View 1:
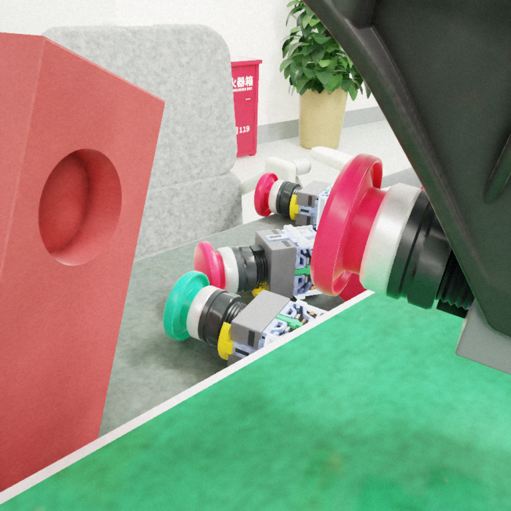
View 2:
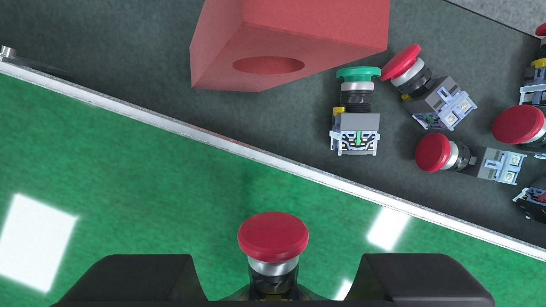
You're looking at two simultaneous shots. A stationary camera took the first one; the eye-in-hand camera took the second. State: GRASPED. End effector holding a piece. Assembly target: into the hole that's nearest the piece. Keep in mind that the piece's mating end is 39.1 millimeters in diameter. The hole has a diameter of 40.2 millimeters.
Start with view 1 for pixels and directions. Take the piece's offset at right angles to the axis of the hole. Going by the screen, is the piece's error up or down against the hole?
The error is up on the screen.
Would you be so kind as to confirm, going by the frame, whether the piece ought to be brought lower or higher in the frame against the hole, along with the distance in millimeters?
Lower, 12.3 mm
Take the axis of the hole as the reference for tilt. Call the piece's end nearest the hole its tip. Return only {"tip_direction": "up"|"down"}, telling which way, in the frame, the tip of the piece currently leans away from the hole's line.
{"tip_direction": "up"}
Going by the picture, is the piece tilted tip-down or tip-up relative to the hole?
tip-up
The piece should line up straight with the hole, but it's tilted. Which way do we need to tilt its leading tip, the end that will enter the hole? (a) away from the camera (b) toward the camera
a
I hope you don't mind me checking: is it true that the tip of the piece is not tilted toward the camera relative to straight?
No
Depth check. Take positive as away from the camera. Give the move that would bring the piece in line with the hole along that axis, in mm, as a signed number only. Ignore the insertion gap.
+3.7
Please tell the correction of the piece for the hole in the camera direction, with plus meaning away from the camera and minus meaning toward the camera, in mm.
+3.7 mm
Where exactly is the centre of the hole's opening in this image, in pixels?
(83, 208)
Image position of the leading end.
(330, 220)
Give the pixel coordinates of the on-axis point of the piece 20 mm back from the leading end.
(402, 242)
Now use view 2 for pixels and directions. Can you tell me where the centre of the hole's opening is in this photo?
(268, 66)
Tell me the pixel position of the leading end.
(272, 225)
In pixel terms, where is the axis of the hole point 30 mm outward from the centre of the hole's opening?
(268, 121)
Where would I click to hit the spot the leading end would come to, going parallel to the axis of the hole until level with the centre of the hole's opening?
(272, 60)
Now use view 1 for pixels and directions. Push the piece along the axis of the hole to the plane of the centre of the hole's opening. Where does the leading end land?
(83, 170)
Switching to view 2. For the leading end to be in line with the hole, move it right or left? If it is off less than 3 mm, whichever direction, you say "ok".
ok
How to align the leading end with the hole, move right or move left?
Left
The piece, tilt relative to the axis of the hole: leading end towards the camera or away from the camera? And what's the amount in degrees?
7° towards
